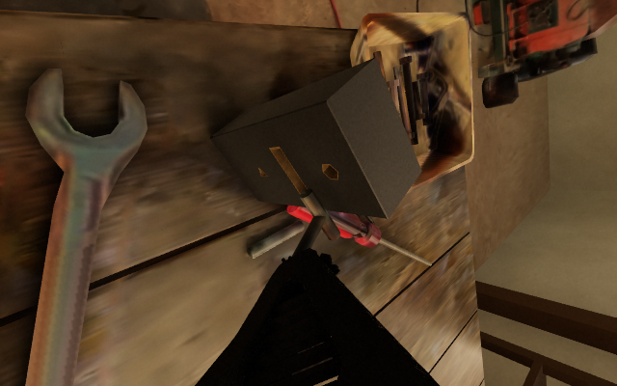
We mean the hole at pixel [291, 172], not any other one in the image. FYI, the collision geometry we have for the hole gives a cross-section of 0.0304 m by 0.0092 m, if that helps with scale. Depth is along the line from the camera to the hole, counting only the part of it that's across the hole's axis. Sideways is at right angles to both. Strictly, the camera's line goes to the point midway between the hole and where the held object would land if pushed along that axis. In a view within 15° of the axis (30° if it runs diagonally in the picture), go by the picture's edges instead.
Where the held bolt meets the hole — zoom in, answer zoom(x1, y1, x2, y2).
zoom(200, 70, 420, 290)
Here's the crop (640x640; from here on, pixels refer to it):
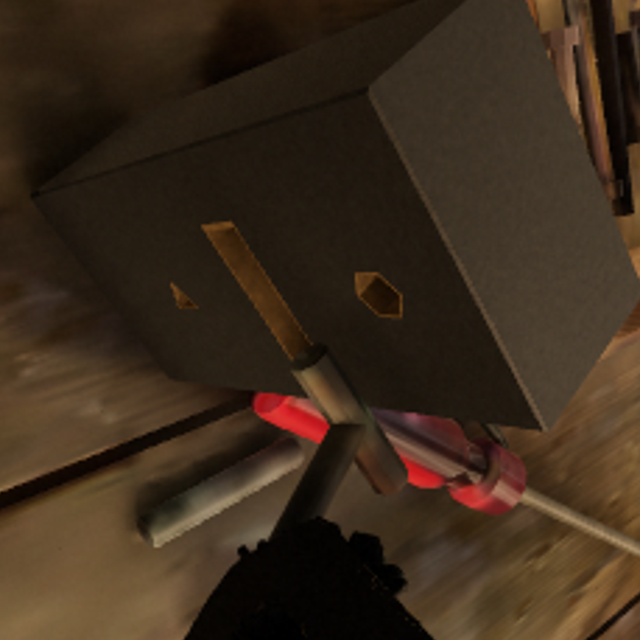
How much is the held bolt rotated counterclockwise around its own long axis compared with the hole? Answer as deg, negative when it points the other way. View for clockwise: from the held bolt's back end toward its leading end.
0
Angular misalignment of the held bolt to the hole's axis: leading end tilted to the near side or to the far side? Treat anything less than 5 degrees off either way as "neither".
far side
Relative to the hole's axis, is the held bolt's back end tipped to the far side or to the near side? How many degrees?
near side, 15 degrees
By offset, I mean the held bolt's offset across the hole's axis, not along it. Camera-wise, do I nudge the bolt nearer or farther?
farther
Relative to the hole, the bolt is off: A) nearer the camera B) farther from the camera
A
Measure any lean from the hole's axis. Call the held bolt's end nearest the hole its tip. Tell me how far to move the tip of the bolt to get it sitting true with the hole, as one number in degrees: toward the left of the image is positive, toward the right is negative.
-8°
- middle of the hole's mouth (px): (265, 298)
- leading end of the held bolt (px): (360, 407)
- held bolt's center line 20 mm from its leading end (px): (310, 501)
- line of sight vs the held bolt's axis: 51 degrees
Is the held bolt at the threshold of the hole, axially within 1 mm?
no
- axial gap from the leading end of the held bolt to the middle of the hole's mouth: 9.4 mm
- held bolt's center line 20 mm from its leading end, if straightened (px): (283, 497)
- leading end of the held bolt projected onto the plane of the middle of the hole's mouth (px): (392, 369)
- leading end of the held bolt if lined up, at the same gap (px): (231, 331)
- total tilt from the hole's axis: 17 degrees
